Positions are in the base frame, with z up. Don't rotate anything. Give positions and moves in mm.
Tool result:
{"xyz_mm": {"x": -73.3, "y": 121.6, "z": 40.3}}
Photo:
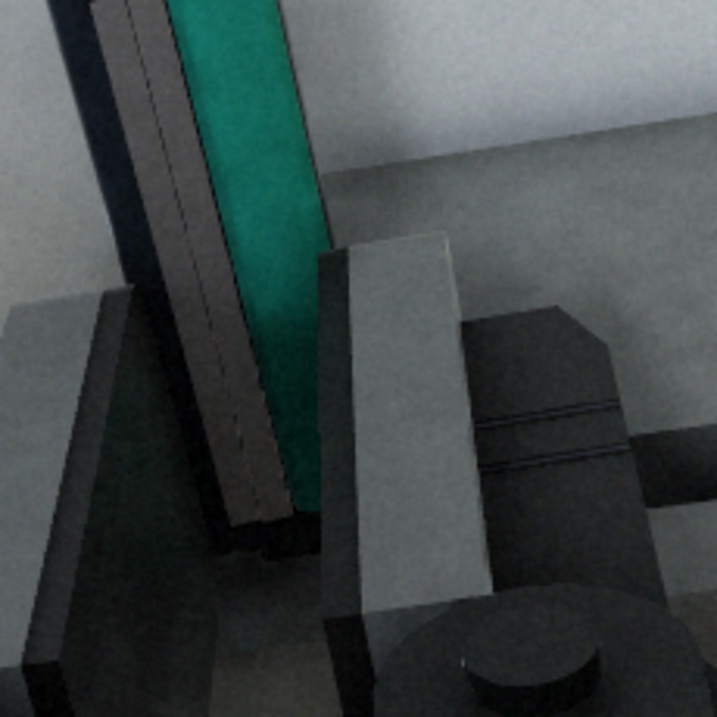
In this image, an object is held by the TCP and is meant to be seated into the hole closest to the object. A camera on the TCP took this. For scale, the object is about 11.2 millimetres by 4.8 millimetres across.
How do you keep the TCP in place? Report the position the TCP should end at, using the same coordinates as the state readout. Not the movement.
{"x": -73.3, "y": 121.6, "z": 40.3}
